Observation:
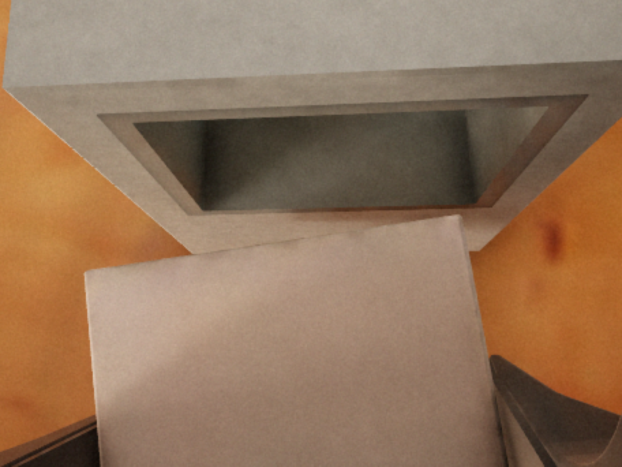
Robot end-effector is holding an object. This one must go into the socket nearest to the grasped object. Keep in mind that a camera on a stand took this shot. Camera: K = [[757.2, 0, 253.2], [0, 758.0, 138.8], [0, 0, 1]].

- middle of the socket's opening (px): (335, 170)
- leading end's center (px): (301, 248)
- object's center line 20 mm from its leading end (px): (317, 358)
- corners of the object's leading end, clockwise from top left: (82, 270), (461, 213), (461, 232), (205, 269)
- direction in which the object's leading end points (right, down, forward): [-0.13, -0.97, 0.20]
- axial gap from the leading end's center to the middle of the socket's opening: 13.4 mm
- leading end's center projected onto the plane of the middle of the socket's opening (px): (299, 179)
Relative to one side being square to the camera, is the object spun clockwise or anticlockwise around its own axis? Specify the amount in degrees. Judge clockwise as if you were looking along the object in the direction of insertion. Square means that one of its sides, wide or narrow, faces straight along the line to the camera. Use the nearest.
anticlockwise, 11°
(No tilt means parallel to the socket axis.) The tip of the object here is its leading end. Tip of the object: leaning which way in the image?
Left
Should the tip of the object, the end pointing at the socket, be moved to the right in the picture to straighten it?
Yes
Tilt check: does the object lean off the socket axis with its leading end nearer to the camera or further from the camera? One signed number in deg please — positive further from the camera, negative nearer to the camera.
-7
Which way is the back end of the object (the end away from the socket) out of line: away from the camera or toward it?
Away from the camera
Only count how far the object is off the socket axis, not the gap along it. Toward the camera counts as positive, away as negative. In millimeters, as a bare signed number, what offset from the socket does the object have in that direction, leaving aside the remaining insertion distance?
-5.3
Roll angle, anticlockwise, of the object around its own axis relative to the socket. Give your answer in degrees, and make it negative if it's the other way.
9
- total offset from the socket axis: 8.6 mm
